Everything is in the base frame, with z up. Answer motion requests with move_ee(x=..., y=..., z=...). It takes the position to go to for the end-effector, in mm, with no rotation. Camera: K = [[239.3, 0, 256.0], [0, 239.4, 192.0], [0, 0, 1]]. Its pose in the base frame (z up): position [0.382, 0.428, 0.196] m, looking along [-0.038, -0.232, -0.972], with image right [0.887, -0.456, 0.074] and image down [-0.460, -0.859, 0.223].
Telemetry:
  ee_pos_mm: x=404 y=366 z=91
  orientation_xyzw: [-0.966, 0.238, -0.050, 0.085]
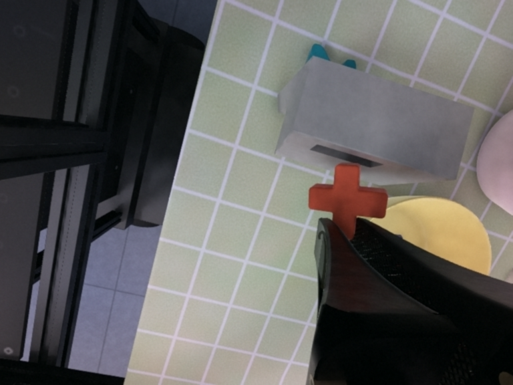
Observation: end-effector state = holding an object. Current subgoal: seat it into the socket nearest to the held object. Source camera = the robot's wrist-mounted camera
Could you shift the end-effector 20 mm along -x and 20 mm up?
move_ee(x=384, y=366, z=111)
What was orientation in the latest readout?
[-0.966, 0.238, -0.050, 0.085]
